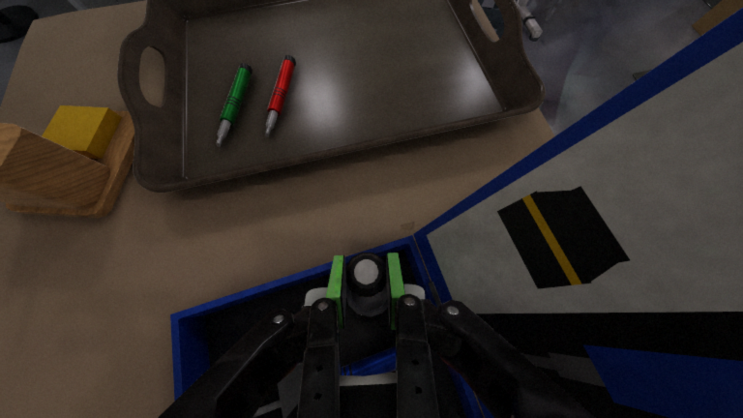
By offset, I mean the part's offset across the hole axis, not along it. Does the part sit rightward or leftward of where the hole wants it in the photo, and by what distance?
Leftward, 1.3 mm
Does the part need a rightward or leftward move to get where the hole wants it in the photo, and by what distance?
Rightward, 1.3 mm
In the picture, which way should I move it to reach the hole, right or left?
right
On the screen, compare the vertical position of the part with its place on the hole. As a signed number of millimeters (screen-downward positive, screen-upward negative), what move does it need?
+9.7 mm
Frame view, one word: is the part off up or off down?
up
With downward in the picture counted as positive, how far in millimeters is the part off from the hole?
-9.7 mm
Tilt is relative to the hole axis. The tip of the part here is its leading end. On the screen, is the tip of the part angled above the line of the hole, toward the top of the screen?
No
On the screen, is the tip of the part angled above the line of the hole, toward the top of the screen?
No
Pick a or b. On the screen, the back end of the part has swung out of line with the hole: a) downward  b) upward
b
